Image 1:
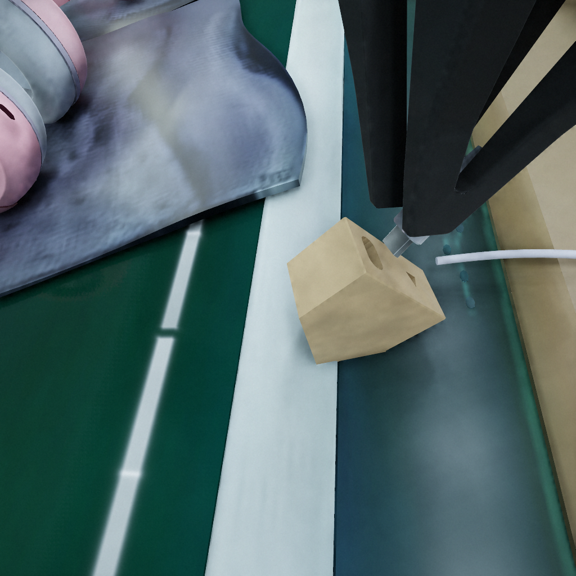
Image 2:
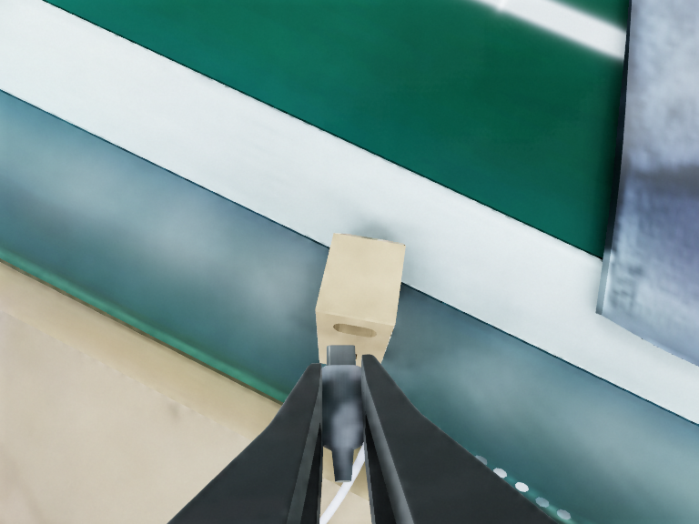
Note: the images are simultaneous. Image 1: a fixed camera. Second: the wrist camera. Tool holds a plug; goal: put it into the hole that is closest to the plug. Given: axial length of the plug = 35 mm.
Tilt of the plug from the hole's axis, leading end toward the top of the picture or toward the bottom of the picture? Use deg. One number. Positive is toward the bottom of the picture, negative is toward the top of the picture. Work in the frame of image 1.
12
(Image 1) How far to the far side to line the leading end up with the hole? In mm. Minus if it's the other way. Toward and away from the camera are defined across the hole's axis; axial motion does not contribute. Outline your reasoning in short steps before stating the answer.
Image 1: leading end at [390, 248], hole at [372, 252]
Image 2: leading end at [340, 346], hole at [354, 330]
Let g be the gap along the axis, d the offset away from image 1's camera, and s the offset downward in image 1
s ≈ 2.1 mm
In image 1 it looks 4.8 mm out along the axis: 0.95 g + 0.31 d = 4.8
In image 2 it looks -3.1 mm across the axis (right is positive): 0.63 d - 0.78 s = -3.1
Solving: g = 5.8 mm, d = -2.3 mm
Answer: 2.3
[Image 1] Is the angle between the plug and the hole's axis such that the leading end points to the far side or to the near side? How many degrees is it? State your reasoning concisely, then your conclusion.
Leading end at [390, 248]
10 mm back along its center line: [414, 223]
If it were straight, that would be at [419, 228]
The difference has a component of 0.5 px to the far side
At about 0.7 px/mm, that's 0.5 / 0.7 = 0.7 mm
Its rear end leans asin(0.7 / 10) = 4° that way, so its leading end points to the near side
Answer: near side, 4°
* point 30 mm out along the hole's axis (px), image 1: [461, 189]
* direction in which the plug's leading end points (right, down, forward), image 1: [-0.58, 0.69, 0.43]
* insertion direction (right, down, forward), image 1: [-0.69, 0.52, 0.51]
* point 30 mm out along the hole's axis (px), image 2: [335, 438]
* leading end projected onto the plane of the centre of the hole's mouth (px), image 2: [344, 328]
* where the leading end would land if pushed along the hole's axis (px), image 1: [374, 259]
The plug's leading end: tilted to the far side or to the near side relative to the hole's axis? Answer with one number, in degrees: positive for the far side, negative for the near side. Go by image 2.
5
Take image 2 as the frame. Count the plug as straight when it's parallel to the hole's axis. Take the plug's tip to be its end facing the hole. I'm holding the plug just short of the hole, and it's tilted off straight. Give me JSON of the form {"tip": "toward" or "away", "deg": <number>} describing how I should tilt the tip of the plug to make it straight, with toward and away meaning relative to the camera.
{"tip": "toward", "deg": 5}
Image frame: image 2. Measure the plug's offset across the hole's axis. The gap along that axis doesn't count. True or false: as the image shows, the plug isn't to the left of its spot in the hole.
False
